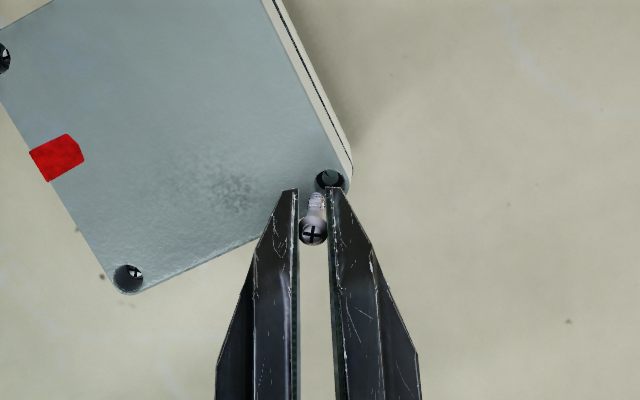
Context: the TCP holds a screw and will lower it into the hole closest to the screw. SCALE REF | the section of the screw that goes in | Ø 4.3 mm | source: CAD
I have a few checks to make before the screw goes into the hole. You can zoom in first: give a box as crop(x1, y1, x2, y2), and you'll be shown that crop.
crop(250, 160, 350, 260)
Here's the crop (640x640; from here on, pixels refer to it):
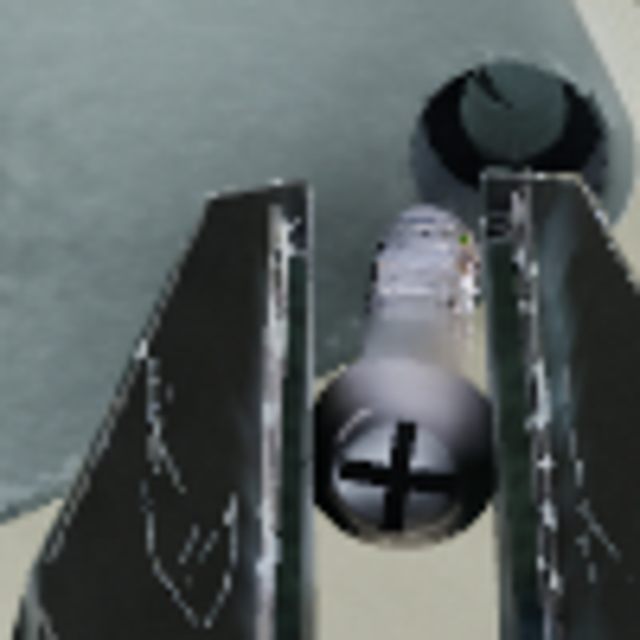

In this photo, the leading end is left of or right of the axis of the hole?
Left

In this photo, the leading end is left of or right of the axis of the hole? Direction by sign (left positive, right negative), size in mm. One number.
3.2

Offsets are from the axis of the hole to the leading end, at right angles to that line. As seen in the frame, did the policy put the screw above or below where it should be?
Below

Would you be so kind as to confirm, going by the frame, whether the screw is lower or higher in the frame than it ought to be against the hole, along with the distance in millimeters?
Lower, 3.2 mm

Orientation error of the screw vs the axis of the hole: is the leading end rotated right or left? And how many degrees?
0°

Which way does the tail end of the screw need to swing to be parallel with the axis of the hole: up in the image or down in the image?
Up
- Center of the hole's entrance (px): (507,160)
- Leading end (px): (427,248)
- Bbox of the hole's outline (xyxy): [409, 64, 606, 256]
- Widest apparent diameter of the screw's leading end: 104 px
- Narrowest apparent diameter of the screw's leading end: 96 px
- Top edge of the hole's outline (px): (508,63)
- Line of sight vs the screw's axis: 20°
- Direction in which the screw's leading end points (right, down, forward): [0.04, -0.34, 0.94]

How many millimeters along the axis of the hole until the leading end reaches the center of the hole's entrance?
Unclear from nearly end-on: probably 0 to 16 mm. A look from the side would help.
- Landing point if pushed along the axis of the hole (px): (429,234)
